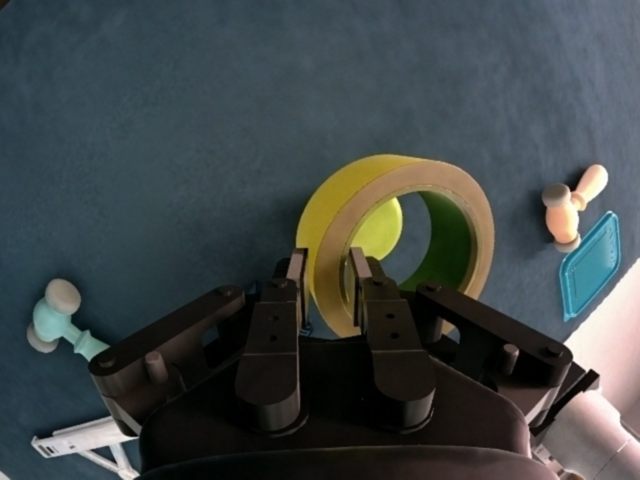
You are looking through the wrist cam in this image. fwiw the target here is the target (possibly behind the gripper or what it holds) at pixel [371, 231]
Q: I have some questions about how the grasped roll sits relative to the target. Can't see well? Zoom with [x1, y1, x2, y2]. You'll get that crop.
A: [230, 80, 490, 340]
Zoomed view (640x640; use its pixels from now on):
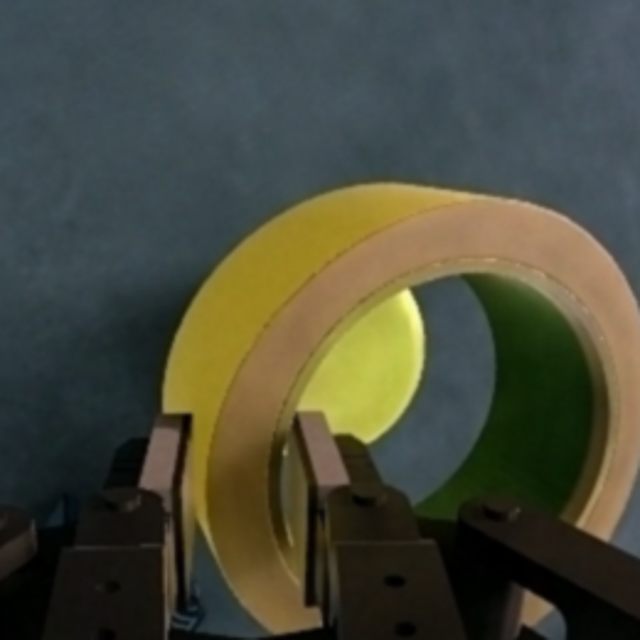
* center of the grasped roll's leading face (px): (368, 388)
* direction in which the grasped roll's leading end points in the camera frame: [-0.22, -0.29, 0.93]
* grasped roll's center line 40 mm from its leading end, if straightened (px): (433, 439)
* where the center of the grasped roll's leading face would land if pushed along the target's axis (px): (363, 384)
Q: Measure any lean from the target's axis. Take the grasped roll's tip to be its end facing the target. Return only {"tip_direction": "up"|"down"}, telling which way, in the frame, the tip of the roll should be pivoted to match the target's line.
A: {"tip_direction": "down"}
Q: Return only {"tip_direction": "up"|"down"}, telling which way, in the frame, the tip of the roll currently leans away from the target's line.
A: {"tip_direction": "up"}
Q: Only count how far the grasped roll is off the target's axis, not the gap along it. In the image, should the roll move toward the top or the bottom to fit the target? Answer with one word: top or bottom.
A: top
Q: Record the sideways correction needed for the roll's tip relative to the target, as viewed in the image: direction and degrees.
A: Right, 3°
